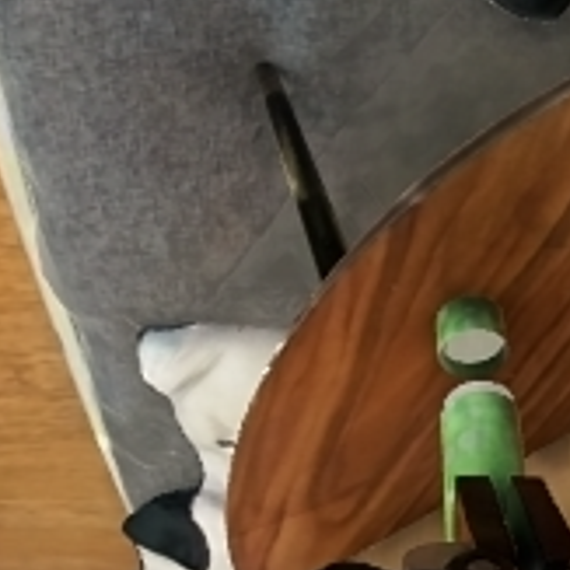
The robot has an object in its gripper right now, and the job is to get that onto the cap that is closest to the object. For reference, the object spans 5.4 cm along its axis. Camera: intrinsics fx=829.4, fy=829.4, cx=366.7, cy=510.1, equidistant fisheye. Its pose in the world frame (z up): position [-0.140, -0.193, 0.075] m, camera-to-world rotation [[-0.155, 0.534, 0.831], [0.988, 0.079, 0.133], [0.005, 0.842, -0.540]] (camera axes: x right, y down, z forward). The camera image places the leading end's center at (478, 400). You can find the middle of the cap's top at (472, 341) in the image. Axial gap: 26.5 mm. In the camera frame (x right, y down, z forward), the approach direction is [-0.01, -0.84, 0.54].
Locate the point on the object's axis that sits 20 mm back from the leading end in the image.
(485, 470)

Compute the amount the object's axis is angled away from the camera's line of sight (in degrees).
51 deg

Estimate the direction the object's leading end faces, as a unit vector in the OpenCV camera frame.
[0.00, -0.85, 0.53]

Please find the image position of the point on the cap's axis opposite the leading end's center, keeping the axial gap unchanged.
(481, 420)

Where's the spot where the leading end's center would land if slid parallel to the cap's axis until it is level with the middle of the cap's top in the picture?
(469, 321)

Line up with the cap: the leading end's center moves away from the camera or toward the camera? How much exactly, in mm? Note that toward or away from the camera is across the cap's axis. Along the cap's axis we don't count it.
away, 7.5 mm

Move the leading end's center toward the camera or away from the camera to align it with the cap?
away

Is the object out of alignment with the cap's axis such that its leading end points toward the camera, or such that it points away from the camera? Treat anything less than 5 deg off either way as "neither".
neither

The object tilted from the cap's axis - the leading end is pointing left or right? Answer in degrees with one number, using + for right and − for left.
1

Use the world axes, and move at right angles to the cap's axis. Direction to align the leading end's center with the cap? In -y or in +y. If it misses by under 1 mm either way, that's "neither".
+y

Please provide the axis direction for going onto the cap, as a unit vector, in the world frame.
[0.00, 0.00, -1.00]

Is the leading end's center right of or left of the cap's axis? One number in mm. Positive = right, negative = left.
-0.2

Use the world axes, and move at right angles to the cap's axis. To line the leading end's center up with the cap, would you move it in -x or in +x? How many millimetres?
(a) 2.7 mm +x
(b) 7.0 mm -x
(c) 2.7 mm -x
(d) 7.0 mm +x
d
